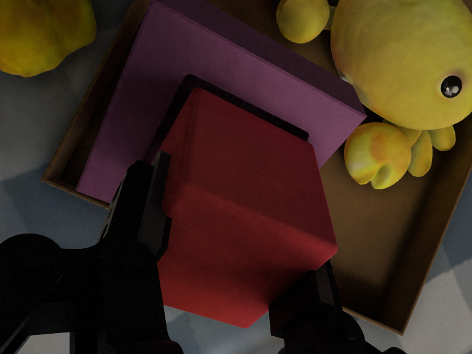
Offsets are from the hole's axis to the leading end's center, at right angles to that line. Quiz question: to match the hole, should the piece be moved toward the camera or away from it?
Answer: Toward it
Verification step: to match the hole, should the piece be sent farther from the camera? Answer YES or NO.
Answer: NO
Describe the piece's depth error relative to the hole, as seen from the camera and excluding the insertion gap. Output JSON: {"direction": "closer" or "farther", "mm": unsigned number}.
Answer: {"direction": "farther", "mm": 2}
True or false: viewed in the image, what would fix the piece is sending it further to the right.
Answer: False
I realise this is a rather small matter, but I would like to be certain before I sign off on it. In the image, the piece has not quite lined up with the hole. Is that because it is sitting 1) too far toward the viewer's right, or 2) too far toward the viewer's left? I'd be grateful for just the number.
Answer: 1
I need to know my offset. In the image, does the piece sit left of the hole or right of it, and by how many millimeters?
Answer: Right of it, 2 mm
